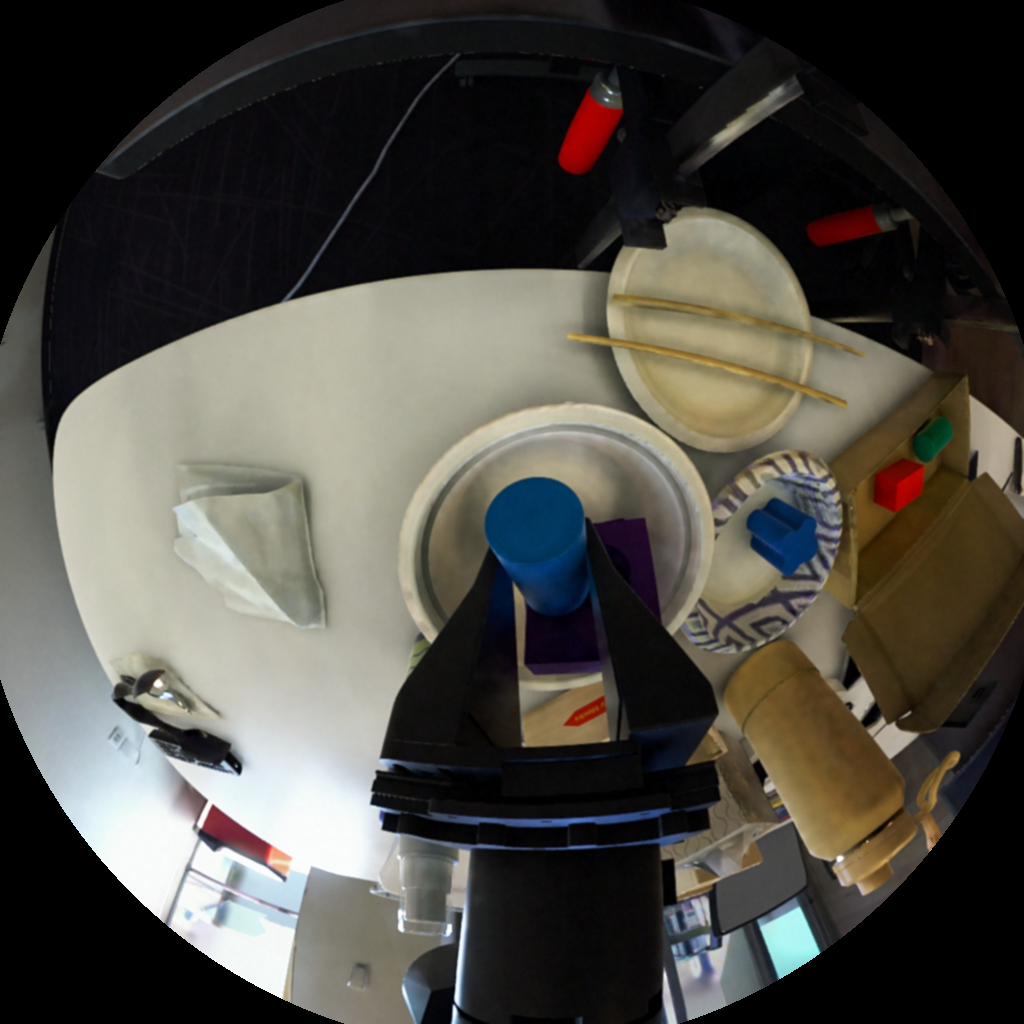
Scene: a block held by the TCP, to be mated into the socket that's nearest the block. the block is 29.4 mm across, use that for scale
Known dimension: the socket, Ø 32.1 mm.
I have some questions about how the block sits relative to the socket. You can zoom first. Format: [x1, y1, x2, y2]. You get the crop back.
[430, 430, 690, 690]
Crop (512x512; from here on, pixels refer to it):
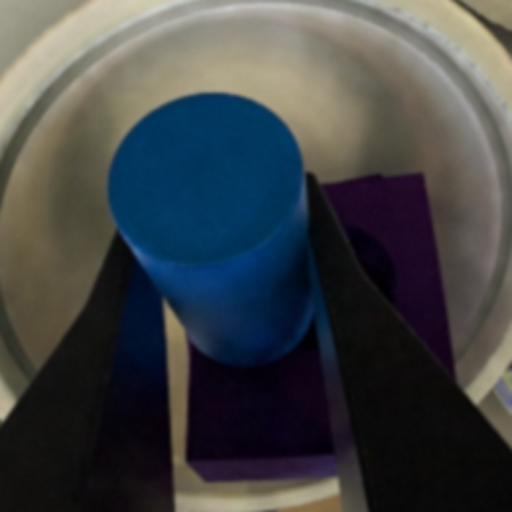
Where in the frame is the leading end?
[247, 302]
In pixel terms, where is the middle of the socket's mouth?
[325, 283]
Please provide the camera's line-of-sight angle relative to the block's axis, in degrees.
20°
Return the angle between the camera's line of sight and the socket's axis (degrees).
27°
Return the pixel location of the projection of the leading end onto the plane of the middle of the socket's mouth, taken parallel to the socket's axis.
[249, 308]
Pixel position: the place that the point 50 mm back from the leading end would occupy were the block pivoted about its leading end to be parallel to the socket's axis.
[200, 168]
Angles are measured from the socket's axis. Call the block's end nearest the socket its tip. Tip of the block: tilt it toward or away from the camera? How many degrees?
Toward, 7°
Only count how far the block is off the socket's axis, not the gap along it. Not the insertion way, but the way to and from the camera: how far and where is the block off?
1.6 mm too close to the camera
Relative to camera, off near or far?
Near
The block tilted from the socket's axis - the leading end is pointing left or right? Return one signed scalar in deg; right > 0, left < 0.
-1
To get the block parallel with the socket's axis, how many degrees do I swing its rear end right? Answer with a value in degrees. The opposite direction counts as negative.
-1
